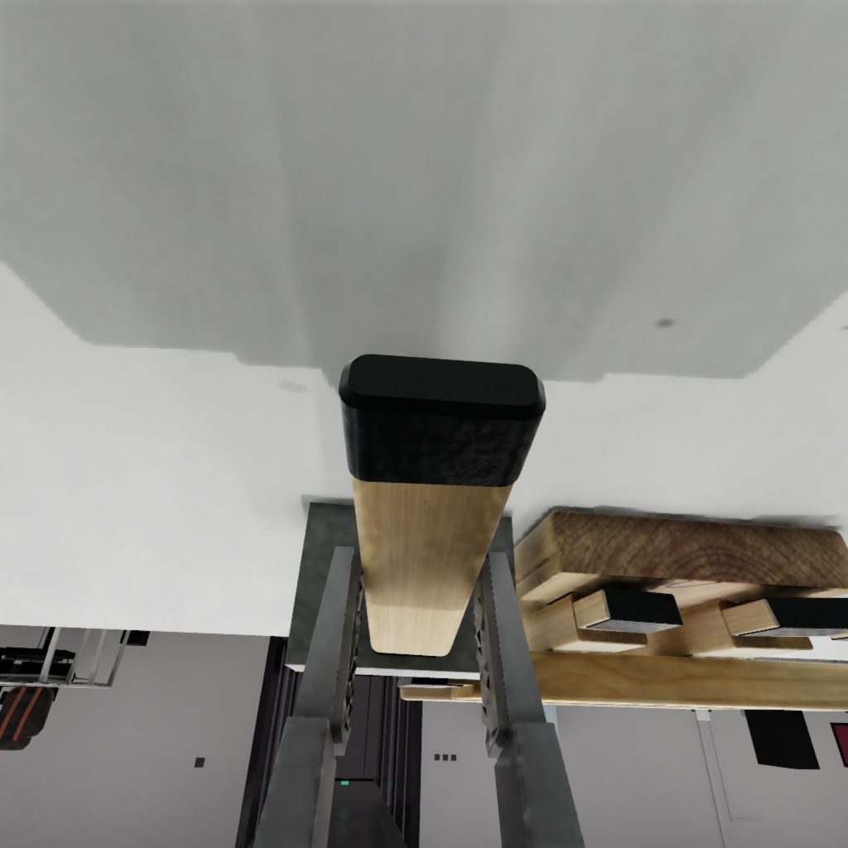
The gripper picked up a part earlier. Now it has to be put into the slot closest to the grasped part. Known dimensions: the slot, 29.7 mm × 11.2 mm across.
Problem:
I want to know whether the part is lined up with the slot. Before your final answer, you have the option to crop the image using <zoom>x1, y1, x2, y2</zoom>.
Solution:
<zoom>320, 520, 530, 730</zoom>
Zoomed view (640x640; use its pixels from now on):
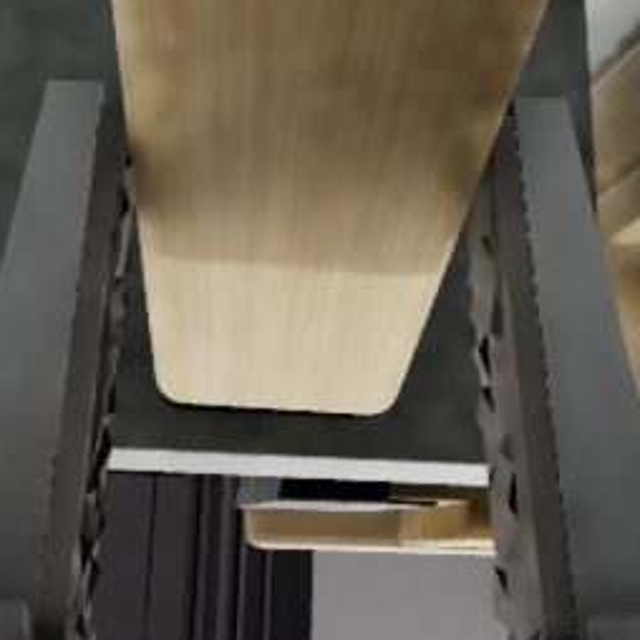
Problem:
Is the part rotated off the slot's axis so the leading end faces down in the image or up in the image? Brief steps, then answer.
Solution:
Leading end at (277, 367)
50 mm back along its center line: (296, 221)
If it were straight, that would be at (330, 301)
The difference has a component of 80.9 px up in the image
At about 11.62 px/mm, that's 80.9 / 11.62 = 7.0 mm
Its back end leans asin(7.0 / 50) = 8° that way, so its leading end points down in the image
Final answer: Down
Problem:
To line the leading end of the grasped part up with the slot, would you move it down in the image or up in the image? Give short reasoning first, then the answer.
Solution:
Leading end at (277, 367), slot at (276, 365)
Gap along the axis ≈ 11.0 mm
Pushed straight in, it lands at (269, 377)
Its miss has a component of 12.7 px down in the image
Scale that way ≈ 8.73 px/mm
Offset = 12.7 / 8.73 = 1.5 mm
Final answer: Up
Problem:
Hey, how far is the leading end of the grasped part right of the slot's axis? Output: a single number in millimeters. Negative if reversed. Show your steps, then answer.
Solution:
Leading end at (277, 367), slot at (276, 365)
Gap along the axis ≈ 11.0 mm
Pushed straight in, it lands at (269, 377)
Its miss has a component of 6.9 px left
Scale that way ≈ 8.0 px/mm
Offset = 6.9 / 8.0 = 0.9 mm
Final answer: -0.9
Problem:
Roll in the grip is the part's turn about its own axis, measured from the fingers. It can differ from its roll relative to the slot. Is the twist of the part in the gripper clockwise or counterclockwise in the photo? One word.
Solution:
clockwise
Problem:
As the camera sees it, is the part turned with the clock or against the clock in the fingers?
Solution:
with
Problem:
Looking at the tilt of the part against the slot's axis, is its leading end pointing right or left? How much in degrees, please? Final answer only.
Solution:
Right, 3°
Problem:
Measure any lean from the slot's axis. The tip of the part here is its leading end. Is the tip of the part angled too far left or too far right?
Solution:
Too far right
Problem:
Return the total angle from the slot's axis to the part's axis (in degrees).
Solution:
9°
